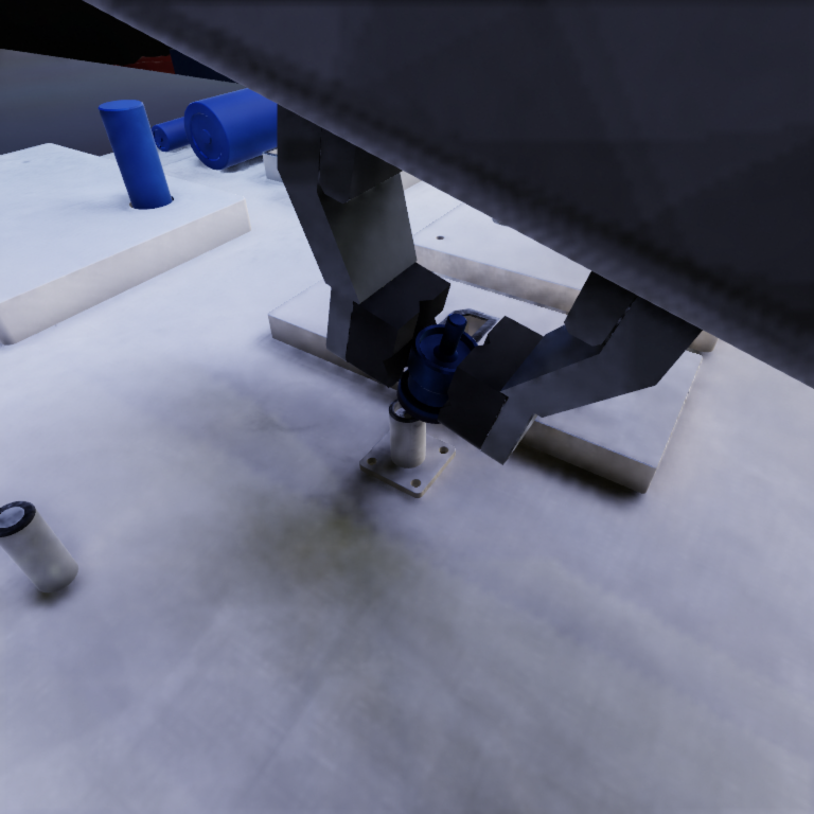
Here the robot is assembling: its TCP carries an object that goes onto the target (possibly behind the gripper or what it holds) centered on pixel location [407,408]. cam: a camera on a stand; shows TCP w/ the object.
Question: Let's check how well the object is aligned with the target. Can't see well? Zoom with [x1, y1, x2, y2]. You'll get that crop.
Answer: [340, 250, 560, 470]
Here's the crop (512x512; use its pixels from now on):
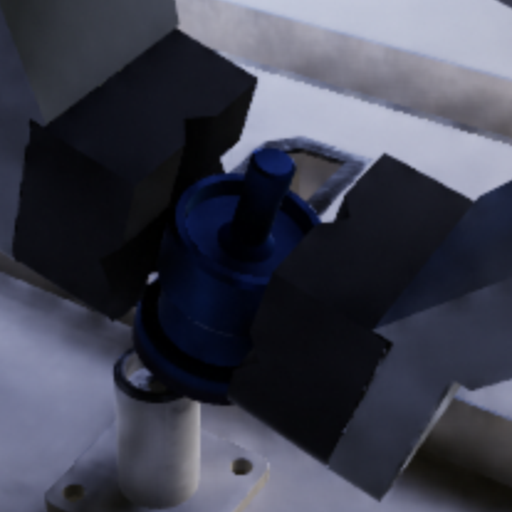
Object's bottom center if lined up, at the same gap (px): (157, 315)
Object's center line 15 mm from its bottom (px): (251, 224)

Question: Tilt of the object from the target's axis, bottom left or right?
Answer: Left

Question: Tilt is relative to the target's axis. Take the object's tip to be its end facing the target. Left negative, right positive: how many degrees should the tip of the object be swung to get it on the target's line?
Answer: 11.5°
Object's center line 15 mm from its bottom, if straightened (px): (213, 202)
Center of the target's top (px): (157, 368)
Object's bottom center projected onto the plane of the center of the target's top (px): (208, 397)

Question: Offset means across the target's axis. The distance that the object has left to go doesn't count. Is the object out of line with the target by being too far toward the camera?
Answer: Yes

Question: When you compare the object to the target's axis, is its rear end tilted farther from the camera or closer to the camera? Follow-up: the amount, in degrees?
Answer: 9.2° closer
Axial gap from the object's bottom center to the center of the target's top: 6.4 mm

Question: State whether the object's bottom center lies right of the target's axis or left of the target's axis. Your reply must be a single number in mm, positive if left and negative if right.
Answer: -4.8

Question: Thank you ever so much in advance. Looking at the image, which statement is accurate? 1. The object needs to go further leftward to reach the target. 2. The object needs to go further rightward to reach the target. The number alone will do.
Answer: 1
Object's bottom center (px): (210, 344)
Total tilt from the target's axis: 14.7°
